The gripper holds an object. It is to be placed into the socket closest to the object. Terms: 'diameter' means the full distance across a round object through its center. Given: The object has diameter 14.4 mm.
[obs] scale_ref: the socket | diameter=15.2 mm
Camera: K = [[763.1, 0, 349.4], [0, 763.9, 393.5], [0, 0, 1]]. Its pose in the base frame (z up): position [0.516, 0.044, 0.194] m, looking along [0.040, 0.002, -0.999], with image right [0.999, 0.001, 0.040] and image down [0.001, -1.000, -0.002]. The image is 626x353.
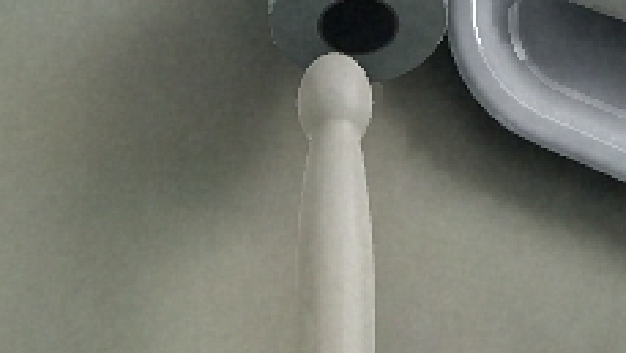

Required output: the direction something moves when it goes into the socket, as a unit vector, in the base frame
[0.00, 0.97, -0.26]
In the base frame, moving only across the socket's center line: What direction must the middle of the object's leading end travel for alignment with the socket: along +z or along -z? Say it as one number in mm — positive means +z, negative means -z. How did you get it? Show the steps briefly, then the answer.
Move right ≈ 4.8 mm, along [1.00, 0.01, 0.04]
Move to the far side ≈ 3.1 mm, along [0.04, -0.26, -0.97]
z: 4.8 × 0.04 + 3.1 × -0.97 = -2.8 mm
Answer: -2.8
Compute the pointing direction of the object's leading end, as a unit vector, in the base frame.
[0.00, 0.96, -0.27]
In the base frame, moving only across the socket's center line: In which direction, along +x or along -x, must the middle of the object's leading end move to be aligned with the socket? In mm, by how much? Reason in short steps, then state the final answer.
Move right ≈ 4.8 mm, along [1.00, 0.01, 0.04]
Move to the far side ≈ 3.1 mm, along [0.04, -0.26, -0.97]
x: 4.8 × 1.0 + 3.1 × 0.04 = 4.9 mm
Answer: +x, 4.9 mm
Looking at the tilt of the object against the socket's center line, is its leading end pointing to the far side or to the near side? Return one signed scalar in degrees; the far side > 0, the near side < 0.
1
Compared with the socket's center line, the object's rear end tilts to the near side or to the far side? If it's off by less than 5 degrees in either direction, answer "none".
none
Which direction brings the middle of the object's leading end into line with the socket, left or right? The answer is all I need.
Right
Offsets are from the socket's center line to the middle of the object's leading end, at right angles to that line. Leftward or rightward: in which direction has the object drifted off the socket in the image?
Leftward
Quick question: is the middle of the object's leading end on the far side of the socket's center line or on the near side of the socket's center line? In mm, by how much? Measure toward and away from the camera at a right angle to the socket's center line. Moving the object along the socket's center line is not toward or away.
Near side, 3.1 mm
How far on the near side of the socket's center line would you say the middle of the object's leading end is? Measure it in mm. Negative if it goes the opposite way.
3.1
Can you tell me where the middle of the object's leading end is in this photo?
(334, 60)
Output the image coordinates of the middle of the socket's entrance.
(358, 26)
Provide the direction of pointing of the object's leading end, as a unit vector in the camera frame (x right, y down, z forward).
[0.00, -0.96, 0.27]
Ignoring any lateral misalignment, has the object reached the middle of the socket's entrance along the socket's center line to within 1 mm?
No
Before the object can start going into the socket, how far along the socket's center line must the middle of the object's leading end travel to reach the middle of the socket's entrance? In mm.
10.4 mm
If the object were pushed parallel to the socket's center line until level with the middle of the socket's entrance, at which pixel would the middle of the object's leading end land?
(334, 15)
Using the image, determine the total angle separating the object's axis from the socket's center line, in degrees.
1 degree
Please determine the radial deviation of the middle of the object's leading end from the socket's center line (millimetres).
5.7 mm
